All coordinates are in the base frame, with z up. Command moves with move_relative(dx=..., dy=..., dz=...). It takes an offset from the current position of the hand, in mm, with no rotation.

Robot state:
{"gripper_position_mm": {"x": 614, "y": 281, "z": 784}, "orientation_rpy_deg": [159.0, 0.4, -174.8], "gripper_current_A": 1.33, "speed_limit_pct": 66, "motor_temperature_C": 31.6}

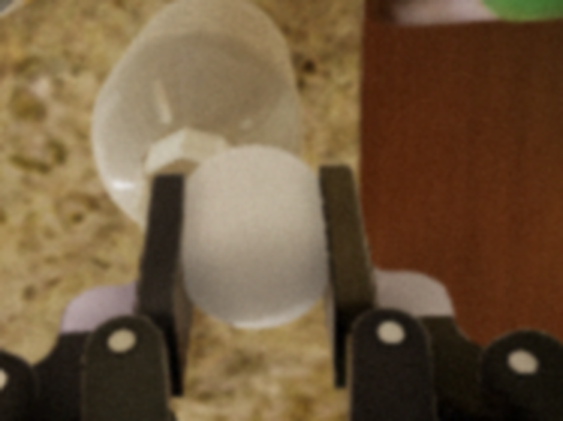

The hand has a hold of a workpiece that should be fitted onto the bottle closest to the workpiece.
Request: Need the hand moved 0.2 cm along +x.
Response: move_relative(dx=2, dy=0, dz=0)
